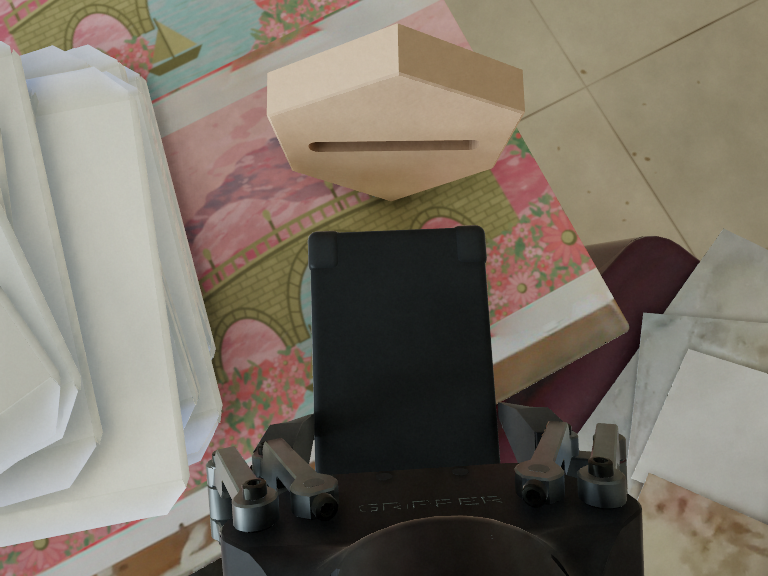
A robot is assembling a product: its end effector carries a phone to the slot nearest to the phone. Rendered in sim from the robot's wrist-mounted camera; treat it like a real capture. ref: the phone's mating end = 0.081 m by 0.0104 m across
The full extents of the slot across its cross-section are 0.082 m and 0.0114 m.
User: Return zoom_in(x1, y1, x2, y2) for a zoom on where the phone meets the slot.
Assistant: zoom_in(90, 100, 550, 560)
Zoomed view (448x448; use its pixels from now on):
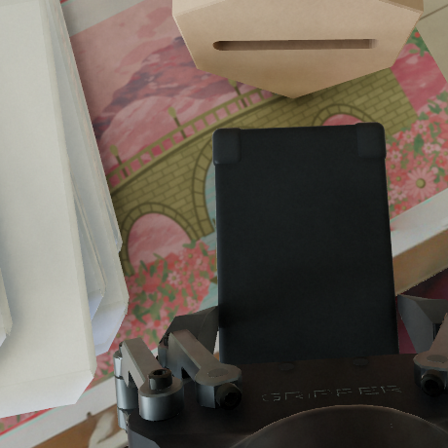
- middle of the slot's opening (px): [296, 44]
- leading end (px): [297, 125]
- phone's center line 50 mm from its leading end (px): [303, 231]
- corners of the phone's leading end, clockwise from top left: [213, 126], [382, 119], [379, 124], [215, 131]
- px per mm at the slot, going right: 2.0
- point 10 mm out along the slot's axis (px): [296, 64]
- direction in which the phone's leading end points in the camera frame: [-0.05, -0.99, 0.15]
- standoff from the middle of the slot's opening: 41.9 mm
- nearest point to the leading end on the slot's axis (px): [298, 127]
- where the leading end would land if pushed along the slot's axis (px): [296, 41]
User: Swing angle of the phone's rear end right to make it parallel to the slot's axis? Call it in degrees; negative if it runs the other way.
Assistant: -2
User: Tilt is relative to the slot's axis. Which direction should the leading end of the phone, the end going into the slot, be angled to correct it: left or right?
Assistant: right
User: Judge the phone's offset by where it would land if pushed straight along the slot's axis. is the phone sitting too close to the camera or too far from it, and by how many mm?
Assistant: too close to the camera, 4.3 mm
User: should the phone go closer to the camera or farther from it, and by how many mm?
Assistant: farther from the camera, 4.3 mm
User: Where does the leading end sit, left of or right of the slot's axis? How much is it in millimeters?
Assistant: 0.0 mm
